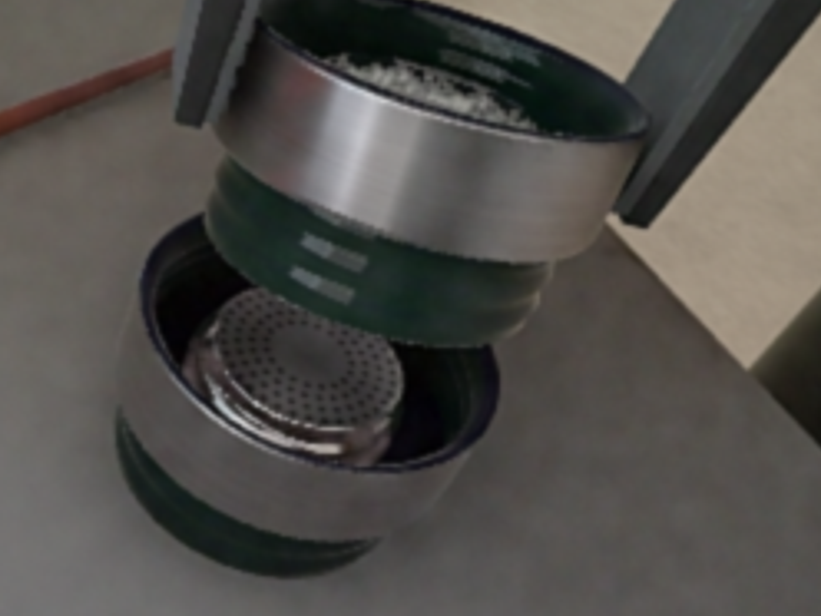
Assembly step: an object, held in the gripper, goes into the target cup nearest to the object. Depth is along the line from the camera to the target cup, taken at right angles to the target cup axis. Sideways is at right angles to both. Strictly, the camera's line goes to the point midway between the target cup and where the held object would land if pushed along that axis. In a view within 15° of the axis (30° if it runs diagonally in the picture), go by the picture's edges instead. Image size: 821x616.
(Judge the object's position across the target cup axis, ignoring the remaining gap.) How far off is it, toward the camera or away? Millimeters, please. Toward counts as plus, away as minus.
-9.4 mm

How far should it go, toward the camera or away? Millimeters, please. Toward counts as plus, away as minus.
+9.4 mm

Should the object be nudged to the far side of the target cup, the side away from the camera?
No

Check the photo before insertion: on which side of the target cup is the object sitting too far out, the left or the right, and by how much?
The right, 1.2 mm

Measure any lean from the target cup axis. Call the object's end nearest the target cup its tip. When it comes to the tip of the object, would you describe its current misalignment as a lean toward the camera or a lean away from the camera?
Toward

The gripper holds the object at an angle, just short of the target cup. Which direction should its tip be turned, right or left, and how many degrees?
Left, 6 degrees

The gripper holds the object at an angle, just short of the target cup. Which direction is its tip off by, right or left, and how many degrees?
Right, 6 degrees

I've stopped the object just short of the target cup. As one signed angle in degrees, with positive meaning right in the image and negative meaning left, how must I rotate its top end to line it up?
6°
